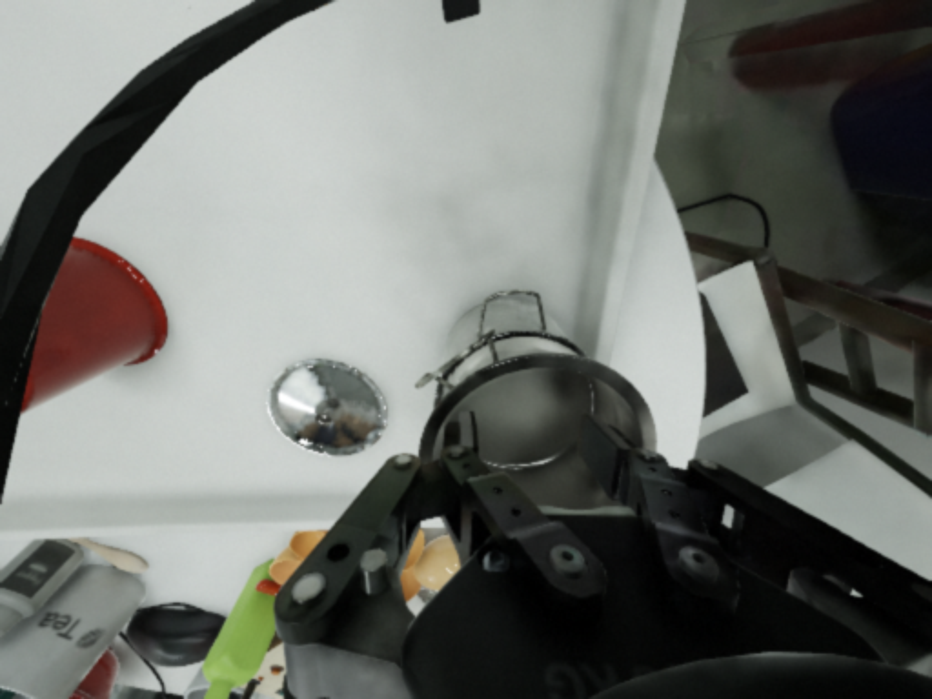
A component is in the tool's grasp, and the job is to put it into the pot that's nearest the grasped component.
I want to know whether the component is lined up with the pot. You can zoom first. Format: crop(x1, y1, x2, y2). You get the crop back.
crop(410, 180, 740, 510)
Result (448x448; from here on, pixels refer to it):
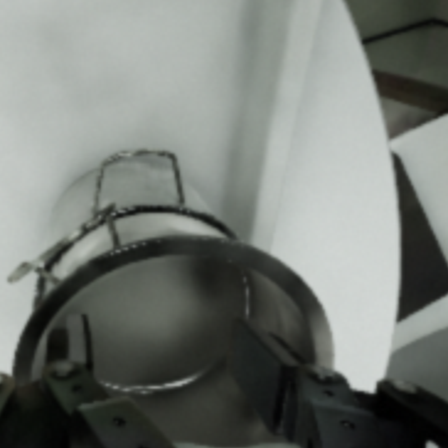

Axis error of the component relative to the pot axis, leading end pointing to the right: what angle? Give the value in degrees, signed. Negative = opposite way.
-1

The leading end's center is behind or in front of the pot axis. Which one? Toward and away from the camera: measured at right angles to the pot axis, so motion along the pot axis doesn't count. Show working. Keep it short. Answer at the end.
Leading end at [148, 309], pot at [147, 311]
Gap along the axis ≈ 4.4 mm
Pushed straight in, it lands at [146, 302]
Its miss has a component of 8.8 px toward the viewer
Scale that way ≈ 1.96 px/mm
Offset = 8.8 / 1.96 = 4.5 mm
So: in front

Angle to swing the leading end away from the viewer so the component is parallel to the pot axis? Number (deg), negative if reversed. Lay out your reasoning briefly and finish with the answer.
If it were straight, the component would be seen about 37° from end-on
It's seen about 33° from end-on
Its tail end leans 37 - 33 = 4° toward the viewer, so its leading end points away from the viewer
So: -4
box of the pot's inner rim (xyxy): [40, 213, 253, 391]
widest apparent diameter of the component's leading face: 204 px
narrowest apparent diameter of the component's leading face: 175 px
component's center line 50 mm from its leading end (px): [176, 397]
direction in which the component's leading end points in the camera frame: [-0.02, -0.37, 0.93]
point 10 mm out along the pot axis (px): [151, 326]
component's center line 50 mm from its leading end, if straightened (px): [176, 407]
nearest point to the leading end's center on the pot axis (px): [149, 318]
